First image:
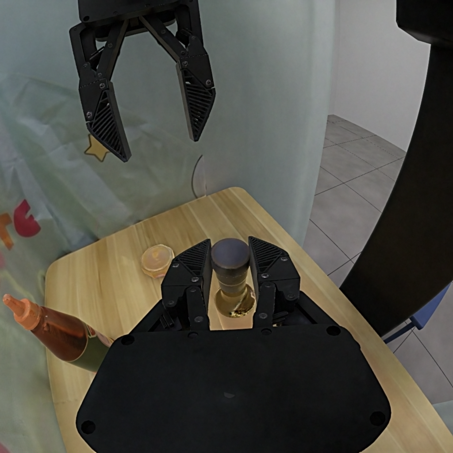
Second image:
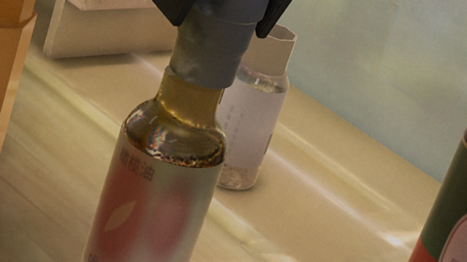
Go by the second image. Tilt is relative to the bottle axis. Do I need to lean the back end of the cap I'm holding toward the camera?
No.
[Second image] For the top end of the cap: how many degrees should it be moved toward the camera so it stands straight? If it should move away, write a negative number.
-2°
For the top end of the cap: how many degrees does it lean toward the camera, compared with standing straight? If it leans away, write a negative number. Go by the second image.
+2°
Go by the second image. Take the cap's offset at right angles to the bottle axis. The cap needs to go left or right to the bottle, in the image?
Left
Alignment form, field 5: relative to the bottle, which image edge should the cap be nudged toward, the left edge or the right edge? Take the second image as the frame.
Left edge
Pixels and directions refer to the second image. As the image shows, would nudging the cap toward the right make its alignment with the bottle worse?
Yes
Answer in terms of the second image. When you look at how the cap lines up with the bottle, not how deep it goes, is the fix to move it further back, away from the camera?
Yes
